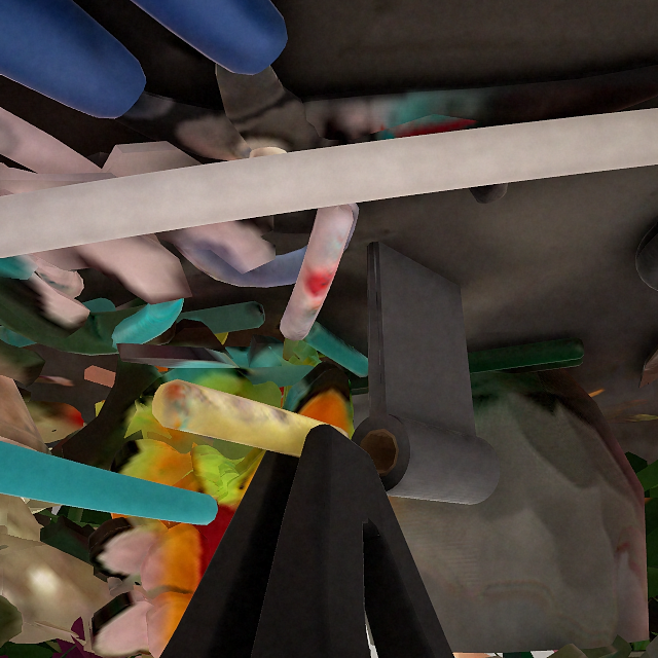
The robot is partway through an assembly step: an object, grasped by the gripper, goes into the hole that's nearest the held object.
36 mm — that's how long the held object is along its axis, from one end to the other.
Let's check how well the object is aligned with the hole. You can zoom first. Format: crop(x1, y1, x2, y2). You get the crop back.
crop(200, 330, 460, 590)
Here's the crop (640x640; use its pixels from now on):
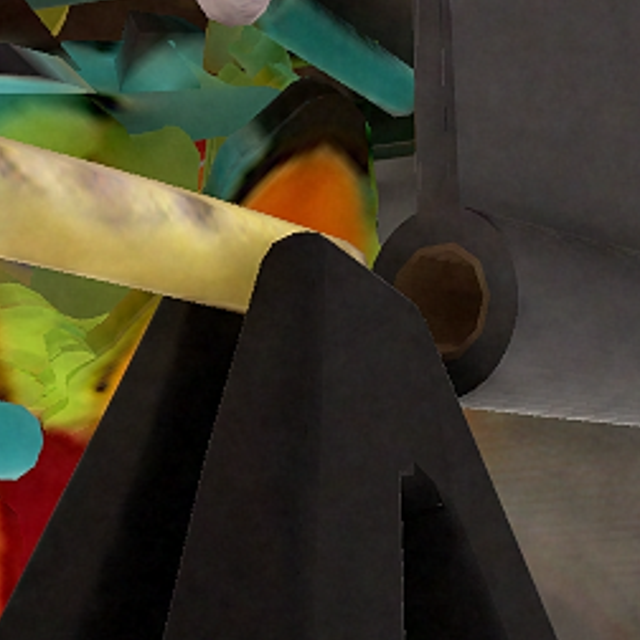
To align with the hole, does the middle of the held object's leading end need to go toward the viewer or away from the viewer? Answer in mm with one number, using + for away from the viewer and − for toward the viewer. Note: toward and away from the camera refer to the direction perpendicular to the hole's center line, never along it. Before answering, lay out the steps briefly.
Leading end at [352, 291], hole at [438, 302]
Gap along the axis ≈ 7.0 mm
Pushed straight in, it lands at [416, 303]
Its miss has a component of 20.9 px away from the viewer
Scale that way ≈ 11.06 px/mm
Offset = 20.9 / 11.06 = 1.9 mm
Answer: -1.9
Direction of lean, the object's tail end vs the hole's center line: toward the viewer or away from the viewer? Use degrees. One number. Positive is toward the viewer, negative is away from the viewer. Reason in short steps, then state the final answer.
If it were straight, the object would be seen about 42° from end-on
It's seen about 43° from end-on
Its tail end leans 43 - 42 = 1° away from the viewer, so its leading end points toward the viewer
Answer: -1
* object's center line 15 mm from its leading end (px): [191, 249]
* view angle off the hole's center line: 39 deg
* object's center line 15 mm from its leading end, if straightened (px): [191, 263]
